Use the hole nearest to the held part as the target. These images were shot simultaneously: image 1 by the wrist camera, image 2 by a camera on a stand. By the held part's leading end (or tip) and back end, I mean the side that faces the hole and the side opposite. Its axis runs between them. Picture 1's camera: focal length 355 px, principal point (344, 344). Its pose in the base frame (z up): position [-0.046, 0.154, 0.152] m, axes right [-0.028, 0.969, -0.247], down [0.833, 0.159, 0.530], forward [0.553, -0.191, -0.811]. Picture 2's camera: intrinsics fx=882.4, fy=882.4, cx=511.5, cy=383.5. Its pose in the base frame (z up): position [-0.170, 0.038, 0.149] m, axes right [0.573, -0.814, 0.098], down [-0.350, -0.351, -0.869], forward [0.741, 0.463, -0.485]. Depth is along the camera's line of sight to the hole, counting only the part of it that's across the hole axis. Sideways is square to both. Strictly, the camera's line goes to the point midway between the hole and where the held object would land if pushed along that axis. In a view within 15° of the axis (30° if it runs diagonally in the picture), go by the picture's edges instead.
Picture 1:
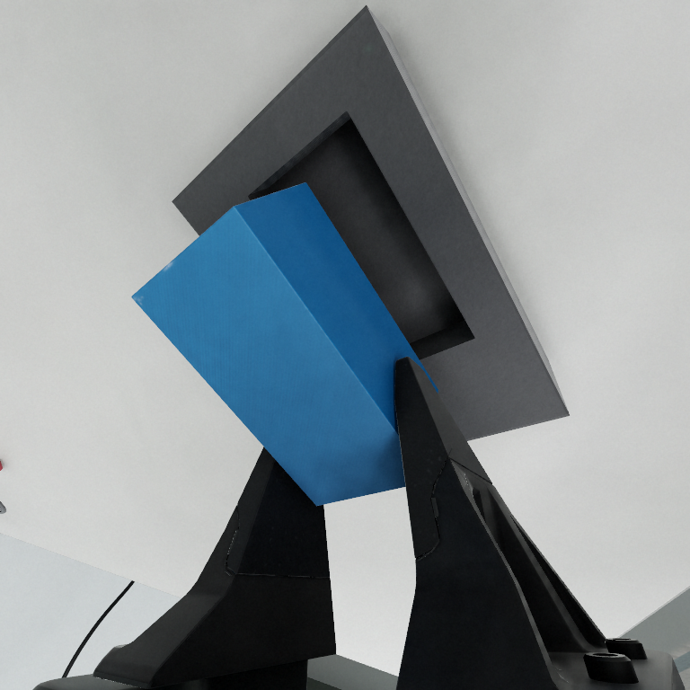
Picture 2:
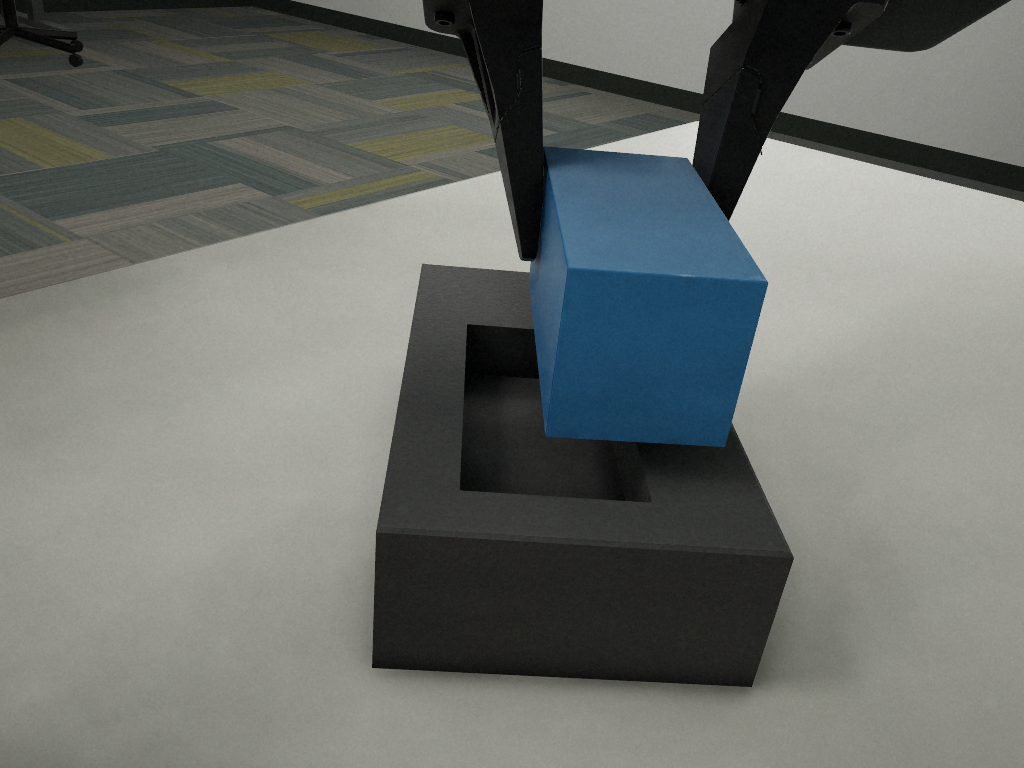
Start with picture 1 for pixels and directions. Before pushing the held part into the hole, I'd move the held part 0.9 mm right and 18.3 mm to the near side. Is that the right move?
Yes. It's already straight, so go ahead.

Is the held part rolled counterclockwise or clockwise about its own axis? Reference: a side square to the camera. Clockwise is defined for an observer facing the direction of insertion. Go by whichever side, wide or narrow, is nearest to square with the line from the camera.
Clockwise
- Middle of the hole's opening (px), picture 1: (364, 269)
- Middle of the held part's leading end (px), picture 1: (331, 321)
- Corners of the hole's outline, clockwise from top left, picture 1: (247, 196), (346, 110), (475, 338), (376, 376)
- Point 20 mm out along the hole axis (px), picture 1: (351, 293)
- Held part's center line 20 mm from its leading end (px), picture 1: (311, 351)
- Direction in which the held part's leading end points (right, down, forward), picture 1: [0.26, -0.50, 0.83]
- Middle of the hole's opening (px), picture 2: (545, 399)
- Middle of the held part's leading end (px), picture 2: (612, 352)
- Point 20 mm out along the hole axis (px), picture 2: (555, 328)
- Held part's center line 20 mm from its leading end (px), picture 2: (624, 281)
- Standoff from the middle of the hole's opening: 11.0 mm
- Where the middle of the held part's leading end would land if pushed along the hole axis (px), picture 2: (606, 389)
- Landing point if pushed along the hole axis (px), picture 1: (339, 307)
